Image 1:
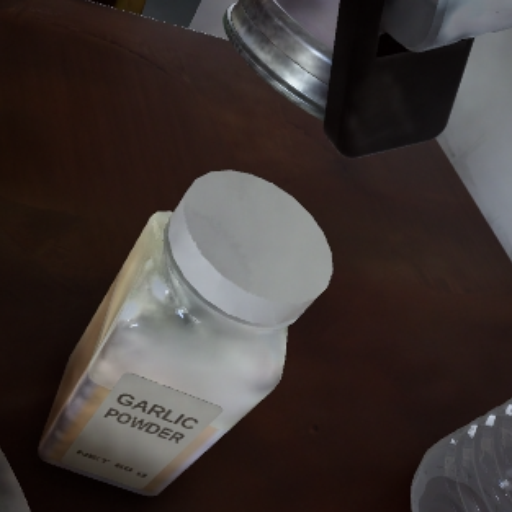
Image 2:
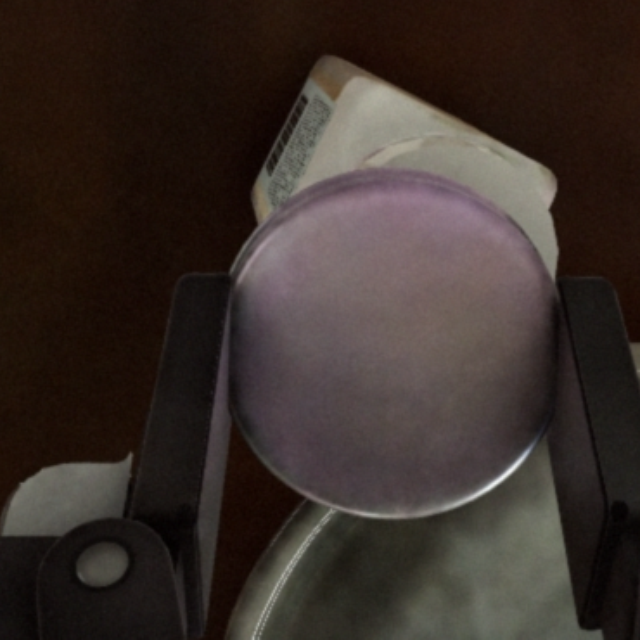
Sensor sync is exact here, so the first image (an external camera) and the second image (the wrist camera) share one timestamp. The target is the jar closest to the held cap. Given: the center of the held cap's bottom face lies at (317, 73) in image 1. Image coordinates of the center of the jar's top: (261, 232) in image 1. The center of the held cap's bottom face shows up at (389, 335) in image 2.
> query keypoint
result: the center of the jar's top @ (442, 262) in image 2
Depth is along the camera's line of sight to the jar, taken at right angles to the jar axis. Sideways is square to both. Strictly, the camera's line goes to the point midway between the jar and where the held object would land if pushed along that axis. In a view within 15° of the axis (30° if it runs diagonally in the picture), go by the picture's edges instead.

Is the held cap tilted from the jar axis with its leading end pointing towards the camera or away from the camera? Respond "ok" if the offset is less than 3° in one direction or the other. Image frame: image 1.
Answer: Towards
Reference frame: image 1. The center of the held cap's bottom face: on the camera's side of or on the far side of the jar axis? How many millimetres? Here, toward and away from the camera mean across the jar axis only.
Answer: 9.4 mm to the far side
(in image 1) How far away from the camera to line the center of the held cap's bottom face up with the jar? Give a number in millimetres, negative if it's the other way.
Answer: -9.4
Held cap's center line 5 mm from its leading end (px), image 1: (332, 52)
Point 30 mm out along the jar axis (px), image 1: (335, 137)
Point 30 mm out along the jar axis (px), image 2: (486, 316)
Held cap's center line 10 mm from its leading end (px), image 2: (394, 354)
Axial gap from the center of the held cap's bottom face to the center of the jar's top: 34.1 mm
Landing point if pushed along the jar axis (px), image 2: (356, 270)
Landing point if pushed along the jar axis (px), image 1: (239, 186)
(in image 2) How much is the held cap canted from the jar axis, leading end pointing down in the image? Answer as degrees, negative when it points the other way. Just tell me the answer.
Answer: 3.9
